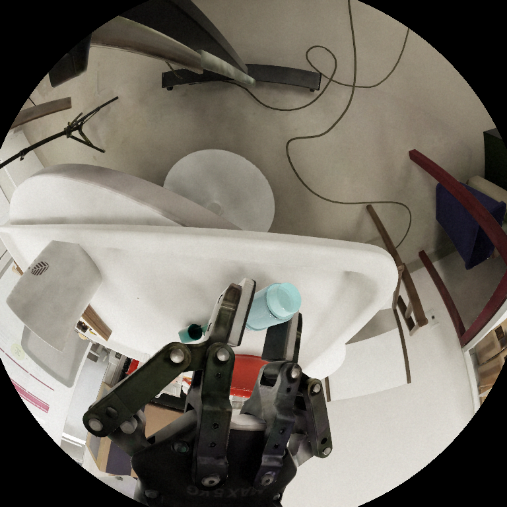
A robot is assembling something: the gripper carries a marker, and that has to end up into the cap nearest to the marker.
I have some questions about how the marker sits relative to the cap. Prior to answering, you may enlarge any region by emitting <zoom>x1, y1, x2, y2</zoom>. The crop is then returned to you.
<zoom>130, 280, 230, 380</zoom>
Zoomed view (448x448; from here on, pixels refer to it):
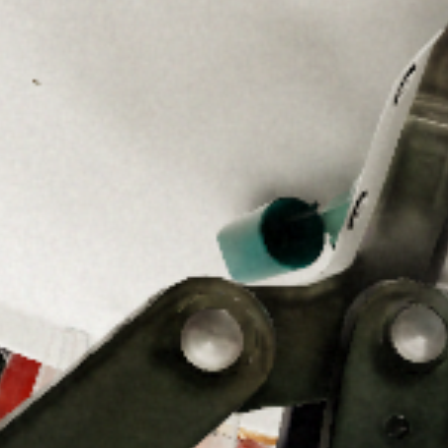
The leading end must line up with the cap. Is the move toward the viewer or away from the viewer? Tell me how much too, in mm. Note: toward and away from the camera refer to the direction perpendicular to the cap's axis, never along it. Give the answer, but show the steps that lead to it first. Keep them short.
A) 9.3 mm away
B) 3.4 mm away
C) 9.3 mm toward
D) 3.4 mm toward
Leading end at [349, 226], cap at [293, 233]
Gap along the axis ≈ 9.9 mm
Pushed straight in, it lands at [329, 234]
Its miss has a component of 32.6 px away from the viewer
Scale that way ≈ 3.52 px/mm
Offset = 32.6 / 3.52 = 9.3 mm
Answer: C
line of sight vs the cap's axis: 29 degrees
